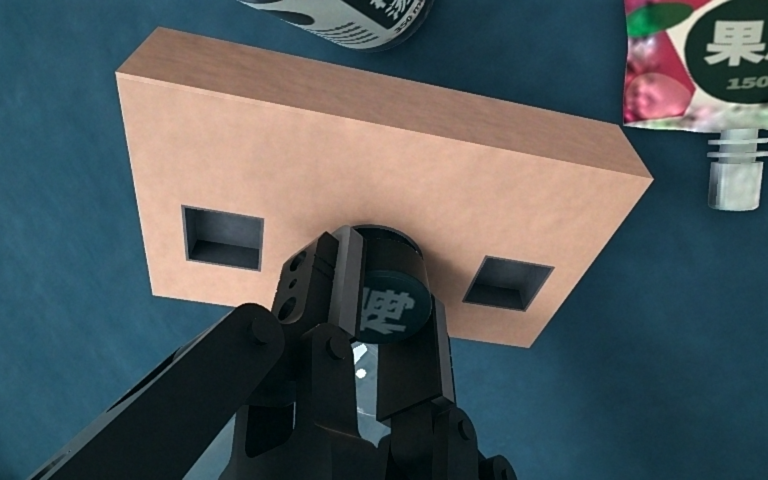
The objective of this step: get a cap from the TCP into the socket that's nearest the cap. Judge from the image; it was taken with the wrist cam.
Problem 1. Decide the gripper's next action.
Tilt the cap's back end 3° left and 6° away from the camera, pivoting on its leading end. Move the cap 0.0023 m left. Then guide it straight in.

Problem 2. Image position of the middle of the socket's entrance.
(370,263)

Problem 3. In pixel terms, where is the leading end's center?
(377,276)

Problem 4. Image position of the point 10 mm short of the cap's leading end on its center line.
(379,299)

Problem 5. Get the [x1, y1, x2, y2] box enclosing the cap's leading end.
[329, 238, 426, 310]

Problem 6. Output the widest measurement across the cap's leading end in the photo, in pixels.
97

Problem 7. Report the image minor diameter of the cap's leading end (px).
72

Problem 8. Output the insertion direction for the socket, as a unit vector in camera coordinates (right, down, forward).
[0.01, -0.69, 0.73]

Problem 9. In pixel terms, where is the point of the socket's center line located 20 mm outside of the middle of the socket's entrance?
(368,314)

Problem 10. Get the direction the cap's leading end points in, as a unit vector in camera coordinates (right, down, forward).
[-0.05, -0.61, 0.79]

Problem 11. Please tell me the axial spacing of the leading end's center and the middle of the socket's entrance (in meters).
0.0054

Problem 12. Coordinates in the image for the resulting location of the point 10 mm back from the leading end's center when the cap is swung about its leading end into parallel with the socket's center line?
(377,301)

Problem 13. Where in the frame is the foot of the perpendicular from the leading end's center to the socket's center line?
(370,276)

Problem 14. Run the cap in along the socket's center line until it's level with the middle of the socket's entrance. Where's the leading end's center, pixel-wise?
(378,263)

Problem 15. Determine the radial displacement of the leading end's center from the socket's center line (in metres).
0.0023
